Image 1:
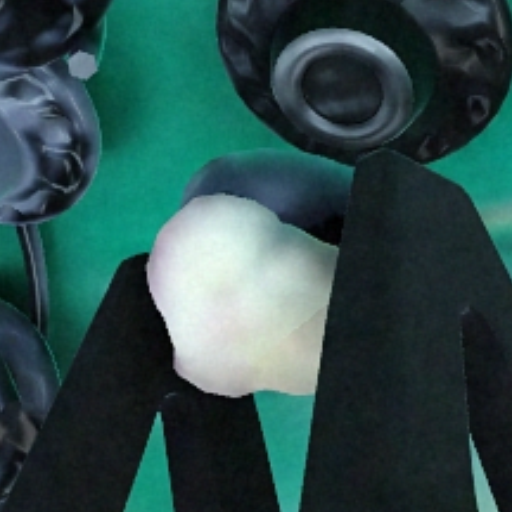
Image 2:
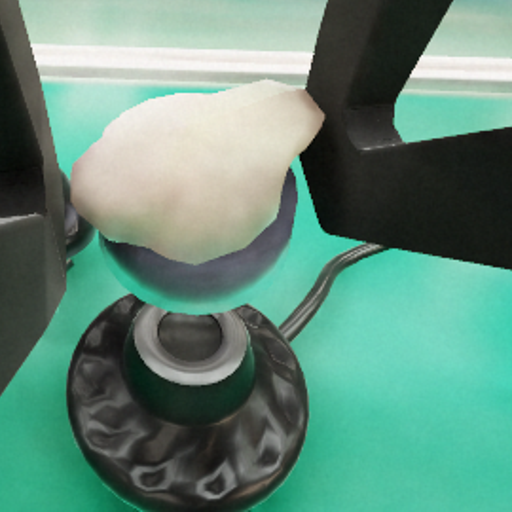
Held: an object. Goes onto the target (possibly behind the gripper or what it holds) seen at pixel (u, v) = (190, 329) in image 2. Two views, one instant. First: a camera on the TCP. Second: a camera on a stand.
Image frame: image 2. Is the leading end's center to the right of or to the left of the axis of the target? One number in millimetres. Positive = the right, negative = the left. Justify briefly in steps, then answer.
Leading end at [192, 224], target at [190, 329]
Gap along the axis ≈ 22.9 mm
Pushed straight on, it lands at [183, 339]
Its miss has a component of 5.6 px to the left
Scale that way ≈ 6.41 px/mm
Offset = 5.6 / 6.41 = 0.9 mm
Answer: -0.9
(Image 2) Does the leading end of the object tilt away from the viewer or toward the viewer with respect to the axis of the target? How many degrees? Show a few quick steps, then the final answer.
Leading end at [192, 224]
10 mm back along its center line: [194, 173]
If it were straight, that would be at [197, 160]
The difference has a component of 10.7 px toward the viewer
At about 4.57 px/mm, that's 10.7 / 4.57 = 2.3 mm
Its back end leans asin(2.3 / 10) = 13° that way, so its leading end points away from the viewer
Answer: Away, 13°
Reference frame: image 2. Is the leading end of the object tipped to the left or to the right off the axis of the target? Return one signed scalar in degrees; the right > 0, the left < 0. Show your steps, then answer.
Leading end at [192, 224]
10 mm back along its center line: [194, 173]
If it were straight, that would be at [197, 160]
The difference has a component of 1.9 px to the left
At about 8.38 px/mm, that's 1.9 / 8.38 = 0.2 mm
Its back end leans asin(0.2 / 10) = 1° that way, so its leading end points to the right
Answer: +1
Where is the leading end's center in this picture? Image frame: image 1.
[294, 224]
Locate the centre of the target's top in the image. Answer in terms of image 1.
[341, 93]
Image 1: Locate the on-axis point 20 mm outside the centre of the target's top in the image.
[301, 192]
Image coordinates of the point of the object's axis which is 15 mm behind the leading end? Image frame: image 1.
[266, 348]
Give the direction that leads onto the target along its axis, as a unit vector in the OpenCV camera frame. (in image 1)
[0.30, -0.51, 0.81]
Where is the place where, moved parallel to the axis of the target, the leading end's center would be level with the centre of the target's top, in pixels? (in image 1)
[339, 107]
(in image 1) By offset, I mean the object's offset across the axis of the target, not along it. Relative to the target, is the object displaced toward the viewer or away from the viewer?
Away from the viewer
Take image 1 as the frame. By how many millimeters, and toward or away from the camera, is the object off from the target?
2.1 mm away from the camera.
